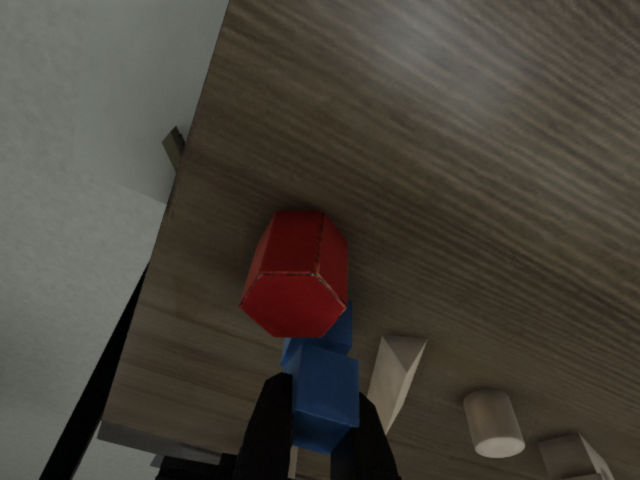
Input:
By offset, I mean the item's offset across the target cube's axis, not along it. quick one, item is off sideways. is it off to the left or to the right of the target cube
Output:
to the right
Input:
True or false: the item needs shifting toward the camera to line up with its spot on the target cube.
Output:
False
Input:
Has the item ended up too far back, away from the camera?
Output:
No
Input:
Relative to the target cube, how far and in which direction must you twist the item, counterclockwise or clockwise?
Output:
Twist it 8° counterclockwise.
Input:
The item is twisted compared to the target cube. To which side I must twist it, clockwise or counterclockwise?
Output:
Counterclockwise
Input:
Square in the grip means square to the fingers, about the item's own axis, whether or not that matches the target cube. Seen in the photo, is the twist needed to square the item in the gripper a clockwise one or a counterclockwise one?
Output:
It's a counterclockwise twist.
